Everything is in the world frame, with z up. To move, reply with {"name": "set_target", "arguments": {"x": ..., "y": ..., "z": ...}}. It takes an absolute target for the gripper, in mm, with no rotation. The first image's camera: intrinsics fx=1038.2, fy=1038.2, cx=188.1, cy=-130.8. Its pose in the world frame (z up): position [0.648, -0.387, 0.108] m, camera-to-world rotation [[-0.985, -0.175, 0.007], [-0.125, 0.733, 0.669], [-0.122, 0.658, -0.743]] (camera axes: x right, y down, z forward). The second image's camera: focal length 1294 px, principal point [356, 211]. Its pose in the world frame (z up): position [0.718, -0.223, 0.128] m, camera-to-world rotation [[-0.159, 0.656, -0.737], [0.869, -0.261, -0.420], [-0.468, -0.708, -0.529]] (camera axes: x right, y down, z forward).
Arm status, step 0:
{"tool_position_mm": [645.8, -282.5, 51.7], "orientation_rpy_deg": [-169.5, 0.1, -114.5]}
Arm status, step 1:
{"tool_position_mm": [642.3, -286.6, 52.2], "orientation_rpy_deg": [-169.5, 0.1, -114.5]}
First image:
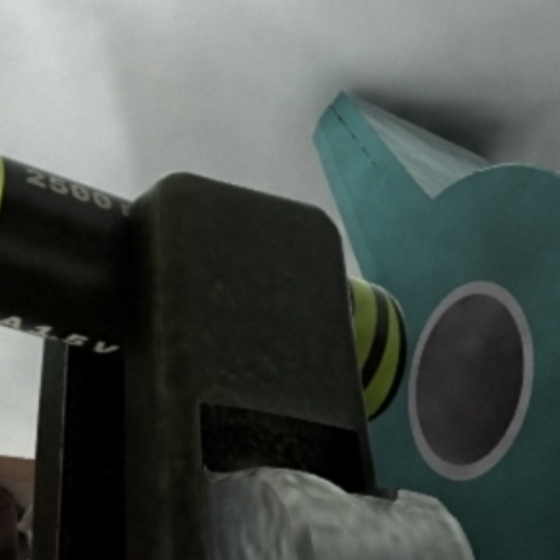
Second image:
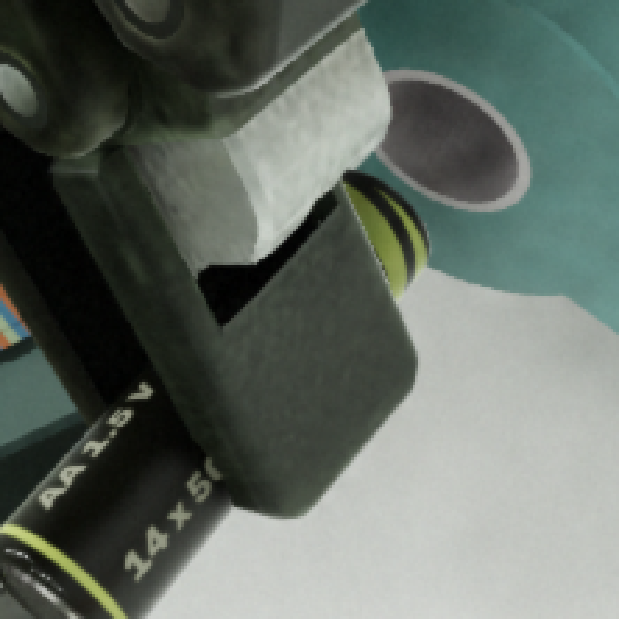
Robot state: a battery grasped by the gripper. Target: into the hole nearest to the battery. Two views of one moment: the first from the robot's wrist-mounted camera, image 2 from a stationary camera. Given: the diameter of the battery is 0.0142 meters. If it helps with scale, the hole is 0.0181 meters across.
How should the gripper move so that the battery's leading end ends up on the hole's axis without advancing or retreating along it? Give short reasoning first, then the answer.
Now at [642.3, -286.6, 52.2]
Move by [-0.1, -0.3, -1.9]
x: 642.3 - 0.1 = 642.2
y: -286.6 - 0.3 = -286.9
z: 52.2 - 1.9 = 50.3
=> {"name": "set_target", "arguments": {"x": 642.2, "y": -286.9, "z": 50.3}}

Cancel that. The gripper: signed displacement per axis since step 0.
[-3.5, -4.1, 0.5]
